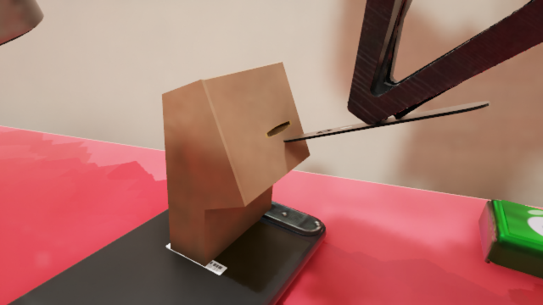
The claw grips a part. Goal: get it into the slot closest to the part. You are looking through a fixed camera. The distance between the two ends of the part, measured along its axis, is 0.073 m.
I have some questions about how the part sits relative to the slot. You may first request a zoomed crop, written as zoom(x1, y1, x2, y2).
zoom(190, 0, 440, 250)
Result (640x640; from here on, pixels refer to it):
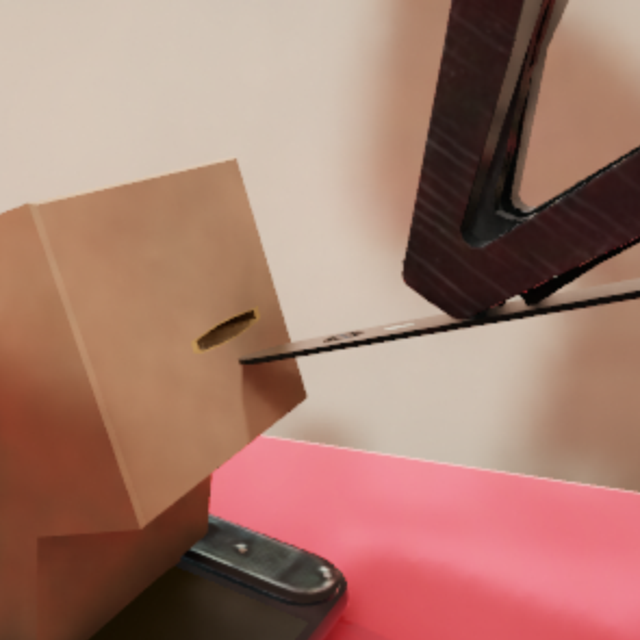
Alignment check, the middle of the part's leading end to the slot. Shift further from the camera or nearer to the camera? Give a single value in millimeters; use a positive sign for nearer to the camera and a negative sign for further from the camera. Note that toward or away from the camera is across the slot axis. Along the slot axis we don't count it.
+3.2
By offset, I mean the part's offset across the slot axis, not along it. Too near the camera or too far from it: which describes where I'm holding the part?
Too far from it.
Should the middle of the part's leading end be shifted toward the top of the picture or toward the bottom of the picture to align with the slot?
Up
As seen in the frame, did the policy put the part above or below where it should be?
Below
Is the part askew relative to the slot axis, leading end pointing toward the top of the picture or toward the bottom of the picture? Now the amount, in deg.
1.0° up
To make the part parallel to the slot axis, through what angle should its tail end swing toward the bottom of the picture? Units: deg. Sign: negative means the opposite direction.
-1.0
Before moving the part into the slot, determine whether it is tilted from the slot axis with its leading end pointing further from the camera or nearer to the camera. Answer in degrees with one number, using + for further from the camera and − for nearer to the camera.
+0.5
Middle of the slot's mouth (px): [228, 330]
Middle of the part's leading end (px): [248, 357]
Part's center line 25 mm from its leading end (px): [388, 332]
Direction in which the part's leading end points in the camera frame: [-0.81, 0.13, 0.57]
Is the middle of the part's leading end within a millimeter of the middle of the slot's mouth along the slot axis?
Yes
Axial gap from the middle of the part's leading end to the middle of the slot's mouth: 0.6 mm
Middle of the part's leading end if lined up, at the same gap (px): [231, 329]
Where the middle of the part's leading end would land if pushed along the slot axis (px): [244, 358]
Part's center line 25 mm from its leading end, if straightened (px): [388, 329]
